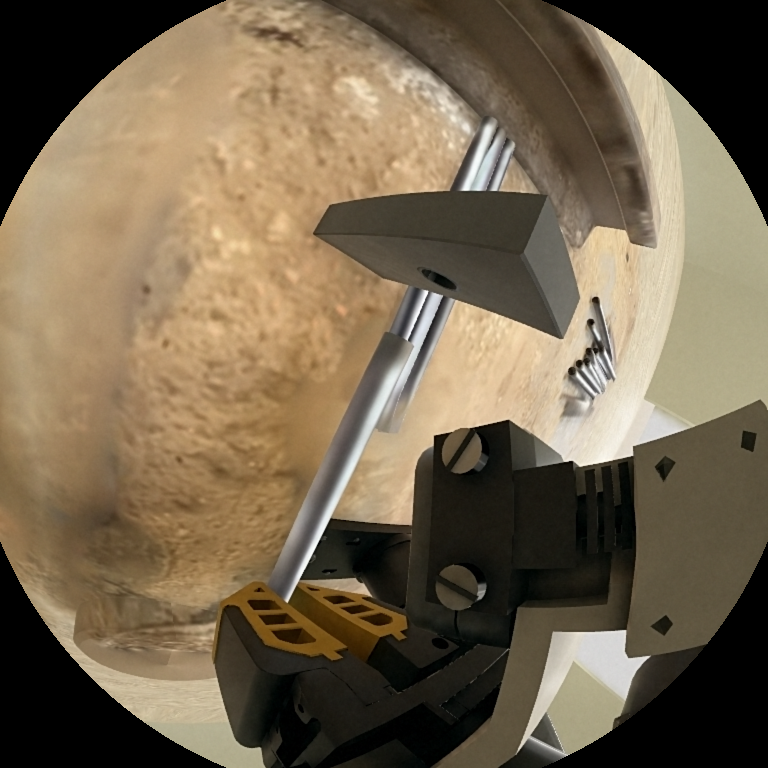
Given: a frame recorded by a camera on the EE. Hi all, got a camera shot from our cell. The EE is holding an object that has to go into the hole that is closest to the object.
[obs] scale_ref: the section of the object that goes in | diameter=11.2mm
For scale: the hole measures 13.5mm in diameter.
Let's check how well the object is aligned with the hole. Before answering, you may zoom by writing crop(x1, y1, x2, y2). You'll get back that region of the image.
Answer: crop(300, 210, 560, 470)
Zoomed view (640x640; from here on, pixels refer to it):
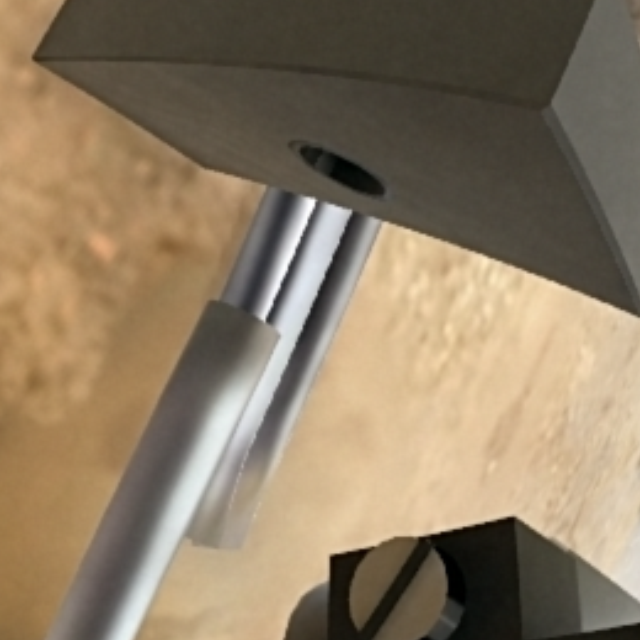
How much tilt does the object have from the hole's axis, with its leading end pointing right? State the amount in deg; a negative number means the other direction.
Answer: -2
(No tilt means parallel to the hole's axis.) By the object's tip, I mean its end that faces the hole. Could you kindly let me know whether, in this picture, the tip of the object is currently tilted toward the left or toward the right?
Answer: The tip is tilted toward the left.
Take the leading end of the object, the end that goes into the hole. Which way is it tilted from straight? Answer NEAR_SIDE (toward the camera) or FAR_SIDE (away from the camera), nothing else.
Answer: FAR_SIDE
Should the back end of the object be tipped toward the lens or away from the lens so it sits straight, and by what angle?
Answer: Away from the lens, 10°
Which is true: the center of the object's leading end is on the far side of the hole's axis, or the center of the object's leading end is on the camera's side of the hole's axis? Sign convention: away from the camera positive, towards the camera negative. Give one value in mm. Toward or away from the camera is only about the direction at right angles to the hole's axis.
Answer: 0
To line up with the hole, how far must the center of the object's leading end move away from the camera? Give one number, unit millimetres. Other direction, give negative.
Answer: 0
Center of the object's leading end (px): (244, 319)
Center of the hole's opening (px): (342, 171)
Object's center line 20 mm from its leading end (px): (180, 449)
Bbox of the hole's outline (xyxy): [298, 145, 386, 195]
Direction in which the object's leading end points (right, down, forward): [0.44, -0.90, 0.02]
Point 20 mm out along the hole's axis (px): (277, 295)
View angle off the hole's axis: 76 degrees
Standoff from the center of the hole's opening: 25 mm
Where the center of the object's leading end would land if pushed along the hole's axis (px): (326, 162)
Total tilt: 10 degrees
